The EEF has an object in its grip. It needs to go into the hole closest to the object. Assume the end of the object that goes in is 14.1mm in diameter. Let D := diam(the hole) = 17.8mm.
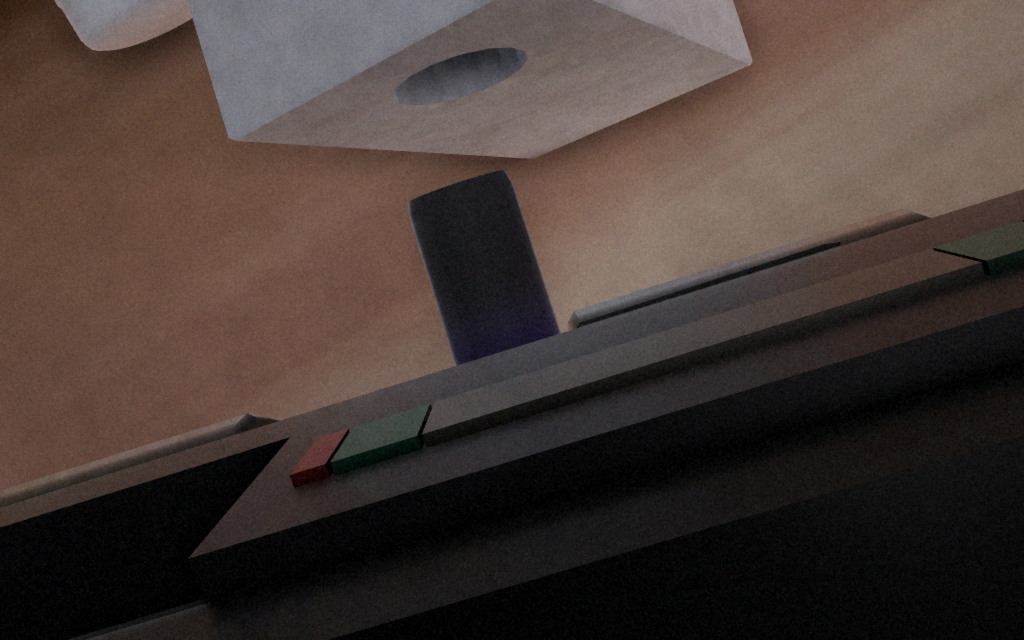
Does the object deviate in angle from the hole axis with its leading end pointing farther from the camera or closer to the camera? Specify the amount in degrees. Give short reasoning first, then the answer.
If it were straight, the object would be seen about 79° from end-on
It's seen about 86° from end-on
Its rear end leans 86 - 79 = 7° farther from the camera, so its leading end points closer to the camera
Answer: 7° closer

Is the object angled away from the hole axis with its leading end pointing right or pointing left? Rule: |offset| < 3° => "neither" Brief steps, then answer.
Leading end at (456, 186)
10 mm back along its center line: (481, 260)
If it were straight, that would be at (479, 260)
The difference has a component of 1.5 px right
At about 7.79 px/mm, that's 1.5 / 7.79 = 0.2 mm
Its rear end leans asin(0.2 / 10) = 1° that way, so its leading end points left
Answer: neither

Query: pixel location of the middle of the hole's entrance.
(460, 77)

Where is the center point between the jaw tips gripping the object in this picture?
(554, 487)

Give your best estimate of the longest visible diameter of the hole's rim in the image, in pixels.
141

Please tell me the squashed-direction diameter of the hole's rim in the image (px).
41

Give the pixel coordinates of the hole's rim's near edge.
(455, 56)

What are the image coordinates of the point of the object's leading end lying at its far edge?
(458, 189)

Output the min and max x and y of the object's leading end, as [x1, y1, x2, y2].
[404, 169, 507, 203]

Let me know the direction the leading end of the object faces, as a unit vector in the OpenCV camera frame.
[-0.32, -0.95, -0.08]

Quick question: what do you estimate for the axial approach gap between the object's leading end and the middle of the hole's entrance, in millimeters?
13.3

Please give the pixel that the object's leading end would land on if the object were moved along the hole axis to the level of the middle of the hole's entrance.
(425, 88)
